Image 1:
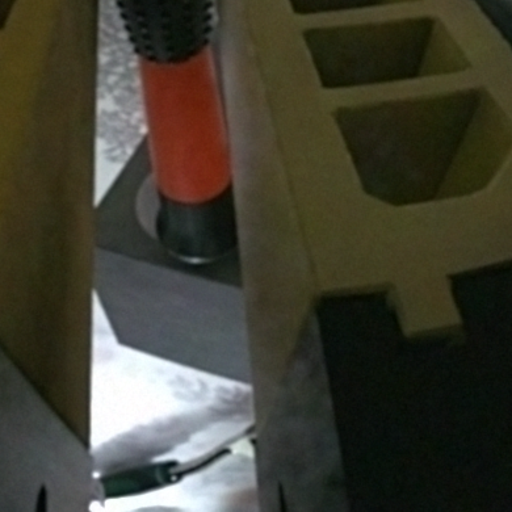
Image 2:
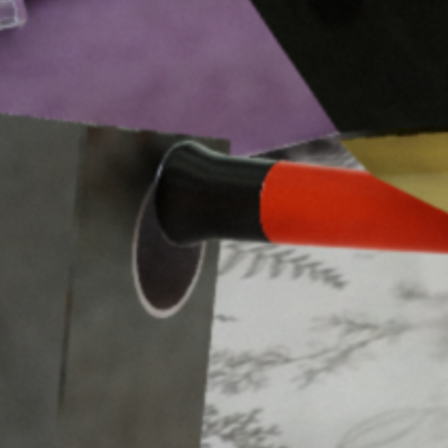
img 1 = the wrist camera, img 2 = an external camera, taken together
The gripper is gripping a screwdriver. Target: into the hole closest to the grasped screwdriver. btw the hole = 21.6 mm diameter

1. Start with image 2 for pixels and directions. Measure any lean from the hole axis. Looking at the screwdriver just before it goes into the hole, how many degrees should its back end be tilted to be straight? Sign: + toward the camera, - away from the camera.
-4°
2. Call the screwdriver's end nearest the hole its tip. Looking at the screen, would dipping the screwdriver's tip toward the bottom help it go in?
No
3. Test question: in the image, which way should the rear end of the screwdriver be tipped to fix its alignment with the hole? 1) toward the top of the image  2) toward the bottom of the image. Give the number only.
2
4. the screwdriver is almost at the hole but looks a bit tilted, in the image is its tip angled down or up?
its tip is angled down.
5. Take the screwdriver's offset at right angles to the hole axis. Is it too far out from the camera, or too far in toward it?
Too far in toward the camera, 4.3 mm.
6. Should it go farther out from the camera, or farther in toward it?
Farther out from the camera, 4.3 mm.
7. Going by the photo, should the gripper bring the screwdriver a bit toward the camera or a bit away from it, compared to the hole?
A bit away from the camera, 4.3 mm.
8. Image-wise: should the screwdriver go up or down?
Down
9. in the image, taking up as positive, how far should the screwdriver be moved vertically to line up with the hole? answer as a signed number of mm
-7.3 mm
